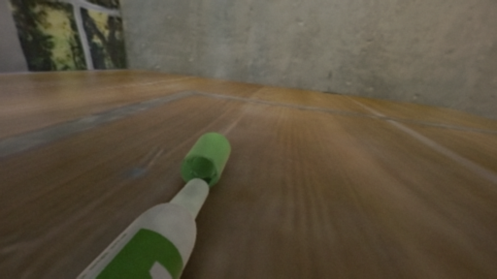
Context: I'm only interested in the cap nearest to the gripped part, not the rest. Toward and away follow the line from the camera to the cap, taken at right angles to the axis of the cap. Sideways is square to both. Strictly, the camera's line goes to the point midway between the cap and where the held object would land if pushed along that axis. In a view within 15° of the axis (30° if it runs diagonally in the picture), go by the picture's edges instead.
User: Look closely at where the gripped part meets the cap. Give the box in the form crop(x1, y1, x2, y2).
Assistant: crop(130, 130, 240, 240)
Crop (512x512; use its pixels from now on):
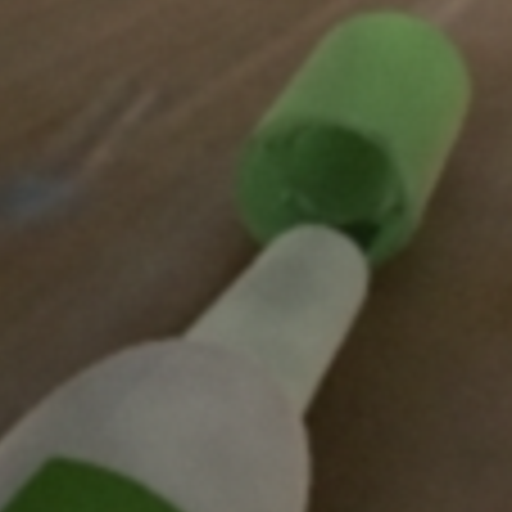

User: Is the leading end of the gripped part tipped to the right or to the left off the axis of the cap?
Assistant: Right

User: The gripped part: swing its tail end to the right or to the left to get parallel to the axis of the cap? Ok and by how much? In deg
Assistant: Right, 5.1°

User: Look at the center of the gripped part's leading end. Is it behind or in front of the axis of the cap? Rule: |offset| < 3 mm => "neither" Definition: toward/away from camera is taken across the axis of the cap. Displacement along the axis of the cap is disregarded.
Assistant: neither

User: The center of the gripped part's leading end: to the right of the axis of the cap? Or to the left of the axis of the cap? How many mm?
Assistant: Right, 3.8 mm

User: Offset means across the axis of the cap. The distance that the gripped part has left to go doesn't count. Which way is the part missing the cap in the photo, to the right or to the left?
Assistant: It's missing it to the right.
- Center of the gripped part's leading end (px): (361, 226)
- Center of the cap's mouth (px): (325, 196)
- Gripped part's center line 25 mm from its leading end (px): (217, 433)
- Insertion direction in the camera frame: [0.07, -0.34, 0.94]

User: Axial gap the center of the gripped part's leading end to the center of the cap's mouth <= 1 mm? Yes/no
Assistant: Yes
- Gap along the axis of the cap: 0.9 mm
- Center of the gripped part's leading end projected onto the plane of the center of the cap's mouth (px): (364, 220)
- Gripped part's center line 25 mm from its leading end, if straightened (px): (254, 445)
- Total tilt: 5.2°
